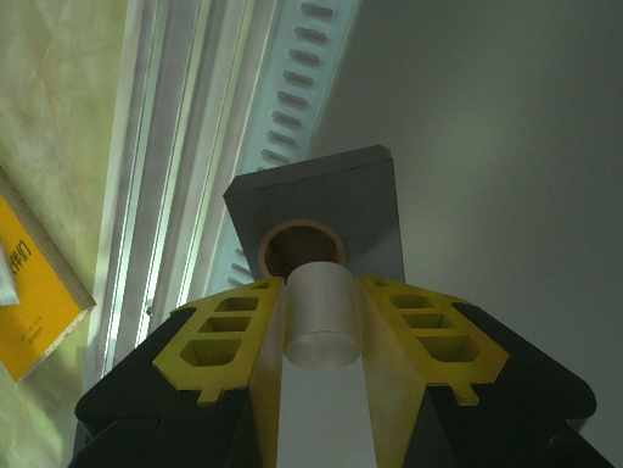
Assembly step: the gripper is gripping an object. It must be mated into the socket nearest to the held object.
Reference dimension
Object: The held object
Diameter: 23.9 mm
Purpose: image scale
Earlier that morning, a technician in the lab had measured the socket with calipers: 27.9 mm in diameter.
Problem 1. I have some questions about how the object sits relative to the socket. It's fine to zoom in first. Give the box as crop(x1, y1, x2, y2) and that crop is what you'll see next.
crop(210, 170, 420, 380)
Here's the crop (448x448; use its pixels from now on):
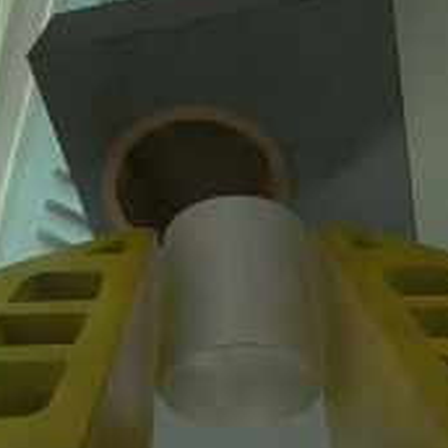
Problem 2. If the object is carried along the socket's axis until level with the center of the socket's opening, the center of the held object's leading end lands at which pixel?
(233, 216)
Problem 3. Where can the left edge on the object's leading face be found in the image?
(163, 246)
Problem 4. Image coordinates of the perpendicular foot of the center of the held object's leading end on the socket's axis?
(194, 218)
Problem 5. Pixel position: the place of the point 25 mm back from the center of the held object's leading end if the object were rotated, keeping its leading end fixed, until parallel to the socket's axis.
(241, 357)
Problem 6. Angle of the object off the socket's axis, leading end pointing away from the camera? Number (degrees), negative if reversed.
-14
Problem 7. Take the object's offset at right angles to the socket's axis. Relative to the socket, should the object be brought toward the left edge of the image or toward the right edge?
It should be brought toward the left edge.
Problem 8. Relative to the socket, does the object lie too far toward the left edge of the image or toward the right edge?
It lies too far toward the right edge.
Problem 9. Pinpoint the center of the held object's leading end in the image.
(235, 245)
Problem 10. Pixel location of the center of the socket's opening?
(195, 190)
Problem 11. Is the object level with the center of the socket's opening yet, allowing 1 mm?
No
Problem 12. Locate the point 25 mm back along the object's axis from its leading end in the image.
(241, 384)
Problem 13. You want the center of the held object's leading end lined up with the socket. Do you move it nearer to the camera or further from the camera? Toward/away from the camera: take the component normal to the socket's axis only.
Nearer
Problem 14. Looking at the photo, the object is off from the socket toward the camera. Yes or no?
No
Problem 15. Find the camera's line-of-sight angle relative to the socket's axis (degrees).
32°
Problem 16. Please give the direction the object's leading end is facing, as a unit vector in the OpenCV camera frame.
[-0.01, -0.66, 0.75]
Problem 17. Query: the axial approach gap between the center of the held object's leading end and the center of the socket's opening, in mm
8.6 mm
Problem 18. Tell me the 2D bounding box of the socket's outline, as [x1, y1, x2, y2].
[115, 118, 275, 254]
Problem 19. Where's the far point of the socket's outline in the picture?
(197, 254)
